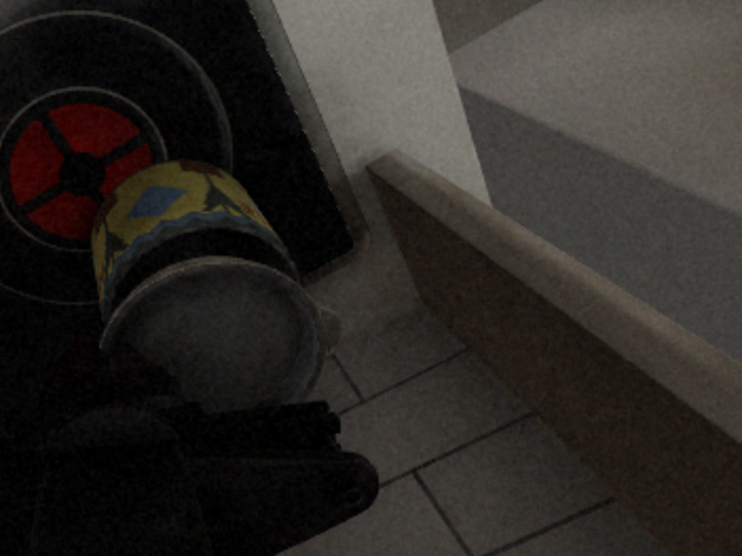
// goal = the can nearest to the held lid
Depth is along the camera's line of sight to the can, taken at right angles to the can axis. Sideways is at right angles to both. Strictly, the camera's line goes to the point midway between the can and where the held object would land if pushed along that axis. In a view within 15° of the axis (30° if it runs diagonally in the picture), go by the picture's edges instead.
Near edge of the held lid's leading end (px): (175, 262)
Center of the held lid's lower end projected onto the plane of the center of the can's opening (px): (197, 319)
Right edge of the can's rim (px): (295, 280)
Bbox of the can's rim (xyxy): [111, 230, 297, 389]

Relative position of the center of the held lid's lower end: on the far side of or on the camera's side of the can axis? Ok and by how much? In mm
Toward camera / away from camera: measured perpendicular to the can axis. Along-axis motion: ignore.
0.4 mm to the far side
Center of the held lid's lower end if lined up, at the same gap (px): (215, 338)
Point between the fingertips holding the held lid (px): (109, 376)
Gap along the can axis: 12.7 mm
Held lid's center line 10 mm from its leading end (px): (213, 363)
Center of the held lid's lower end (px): (207, 342)
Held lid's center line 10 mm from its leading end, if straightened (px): (215, 363)

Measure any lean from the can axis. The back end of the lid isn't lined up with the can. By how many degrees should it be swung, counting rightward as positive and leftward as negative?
+2.7°
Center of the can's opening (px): (205, 315)
